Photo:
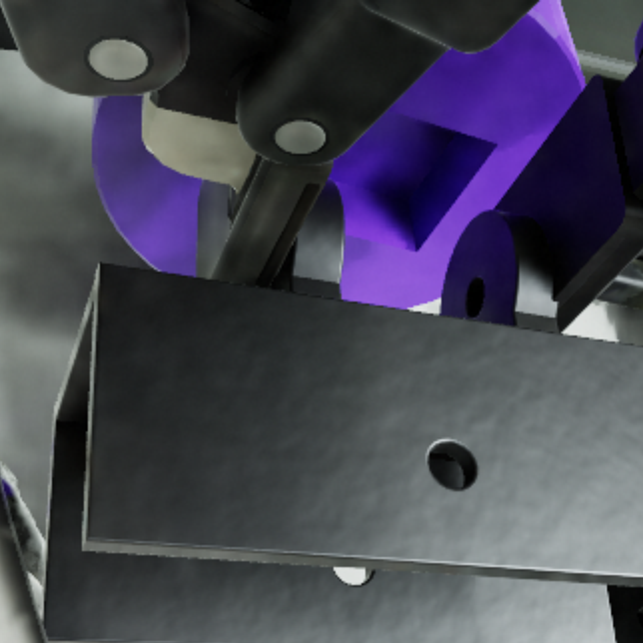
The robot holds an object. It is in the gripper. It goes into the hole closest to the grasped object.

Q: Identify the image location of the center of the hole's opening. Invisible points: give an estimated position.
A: [347, 171]
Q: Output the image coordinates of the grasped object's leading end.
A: [389, 211]
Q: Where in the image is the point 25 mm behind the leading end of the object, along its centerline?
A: [403, 369]
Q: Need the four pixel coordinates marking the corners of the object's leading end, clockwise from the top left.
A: [276, 160], [525, 209], [488, 255], [251, 213]
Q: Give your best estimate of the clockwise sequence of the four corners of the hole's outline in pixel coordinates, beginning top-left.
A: [262, 71], [498, 144], [417, 252], [197, 197]
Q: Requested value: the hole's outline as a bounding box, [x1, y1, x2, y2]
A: [197, 71, 498, 252]
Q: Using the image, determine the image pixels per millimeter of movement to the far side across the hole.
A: 4.8
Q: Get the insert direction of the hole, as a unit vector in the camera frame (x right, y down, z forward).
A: [-0.13, -0.83, 0.54]
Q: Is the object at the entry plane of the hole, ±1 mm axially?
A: No
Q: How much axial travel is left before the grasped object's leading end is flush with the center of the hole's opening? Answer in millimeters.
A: 15.2 mm
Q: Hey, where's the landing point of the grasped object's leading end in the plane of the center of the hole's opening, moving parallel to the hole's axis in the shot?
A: [377, 133]
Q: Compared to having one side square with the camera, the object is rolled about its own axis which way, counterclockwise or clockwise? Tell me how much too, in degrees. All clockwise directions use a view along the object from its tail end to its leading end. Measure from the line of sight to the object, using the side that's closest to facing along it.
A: 24.4 degrees clockwise
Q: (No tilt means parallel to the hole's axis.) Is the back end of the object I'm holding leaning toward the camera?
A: No.
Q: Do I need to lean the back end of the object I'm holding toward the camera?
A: Yes.
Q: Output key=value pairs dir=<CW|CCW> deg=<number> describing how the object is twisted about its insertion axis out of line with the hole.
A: dir=CCW deg=6.1
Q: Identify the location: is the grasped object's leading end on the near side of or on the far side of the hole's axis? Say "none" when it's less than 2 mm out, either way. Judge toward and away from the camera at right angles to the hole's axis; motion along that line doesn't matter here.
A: Near side
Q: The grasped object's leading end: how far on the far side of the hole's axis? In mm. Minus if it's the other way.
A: -6.7
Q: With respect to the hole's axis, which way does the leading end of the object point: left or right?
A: Right
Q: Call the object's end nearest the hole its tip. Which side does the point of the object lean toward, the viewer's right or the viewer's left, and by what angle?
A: The viewer's right, 3.5°
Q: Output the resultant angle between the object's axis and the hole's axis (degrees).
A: 6.5
